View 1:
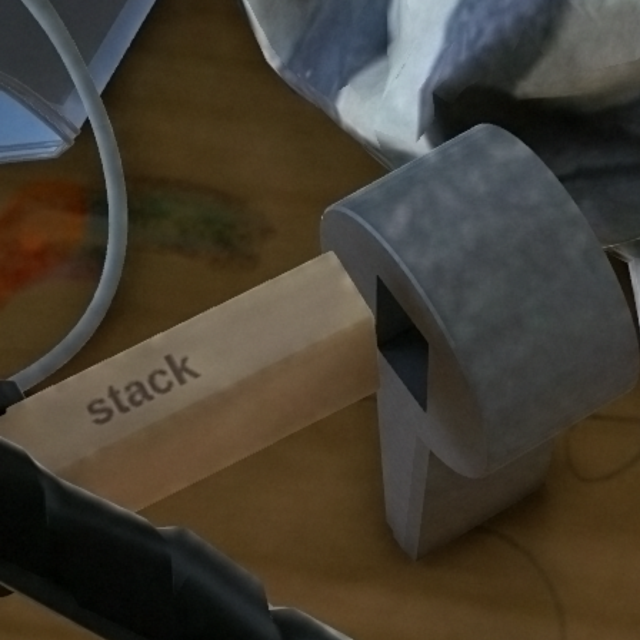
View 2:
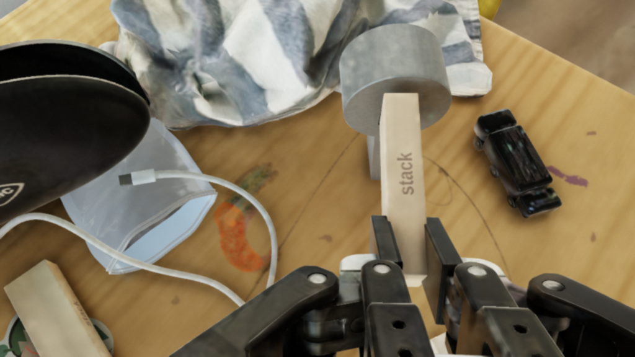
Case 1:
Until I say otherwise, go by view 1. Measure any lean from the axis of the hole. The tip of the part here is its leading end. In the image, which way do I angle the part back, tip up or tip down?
Tip up
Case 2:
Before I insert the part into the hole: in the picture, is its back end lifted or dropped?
Lifted
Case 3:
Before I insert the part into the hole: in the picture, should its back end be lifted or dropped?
Dropped
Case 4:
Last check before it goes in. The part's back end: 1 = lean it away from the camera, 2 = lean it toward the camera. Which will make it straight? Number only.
2
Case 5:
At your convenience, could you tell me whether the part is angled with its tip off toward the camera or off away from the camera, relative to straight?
Toward
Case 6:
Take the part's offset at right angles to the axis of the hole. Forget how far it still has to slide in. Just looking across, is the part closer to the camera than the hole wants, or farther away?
closer
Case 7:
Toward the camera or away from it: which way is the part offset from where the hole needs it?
Toward
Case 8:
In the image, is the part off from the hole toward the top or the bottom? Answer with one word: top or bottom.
top
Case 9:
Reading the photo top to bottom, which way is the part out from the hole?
Toward the top
